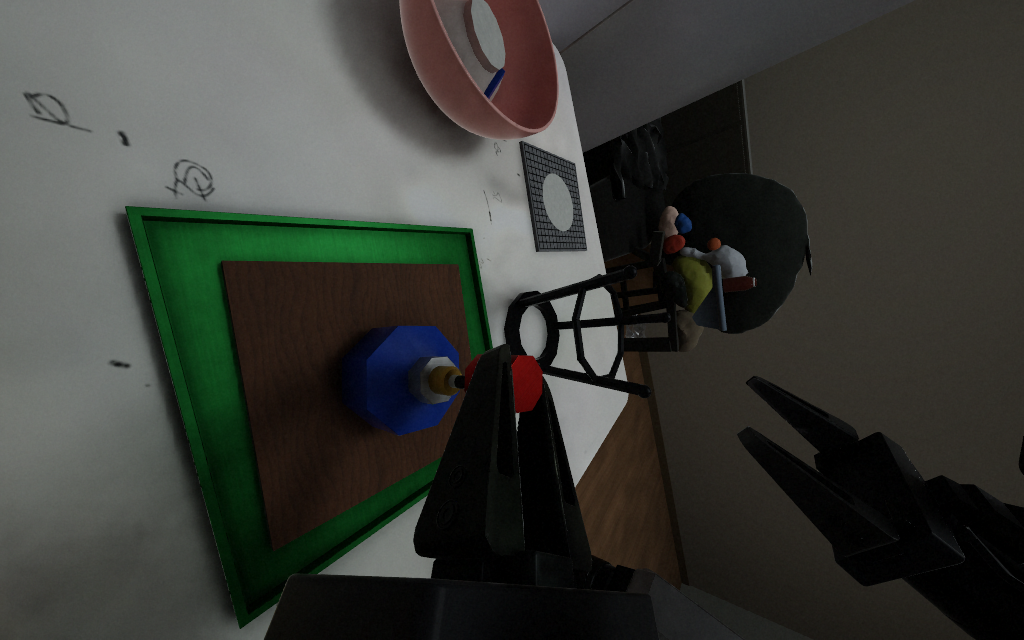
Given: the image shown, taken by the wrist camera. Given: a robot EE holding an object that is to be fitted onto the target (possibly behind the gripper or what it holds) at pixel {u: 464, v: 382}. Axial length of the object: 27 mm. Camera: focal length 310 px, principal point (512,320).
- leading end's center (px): (483,379)
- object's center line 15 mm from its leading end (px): (505,381)
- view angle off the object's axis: 42.3 degrees
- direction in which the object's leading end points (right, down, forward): [-0.73, 0.06, 0.68]
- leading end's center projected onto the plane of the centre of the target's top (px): (462,377)

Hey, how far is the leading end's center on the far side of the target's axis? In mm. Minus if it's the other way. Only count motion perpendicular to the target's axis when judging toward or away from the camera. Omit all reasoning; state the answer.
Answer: -2.0

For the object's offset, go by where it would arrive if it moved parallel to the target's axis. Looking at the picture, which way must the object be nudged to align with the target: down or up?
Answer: Down

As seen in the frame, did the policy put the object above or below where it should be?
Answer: Above
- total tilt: 1.9 degrees
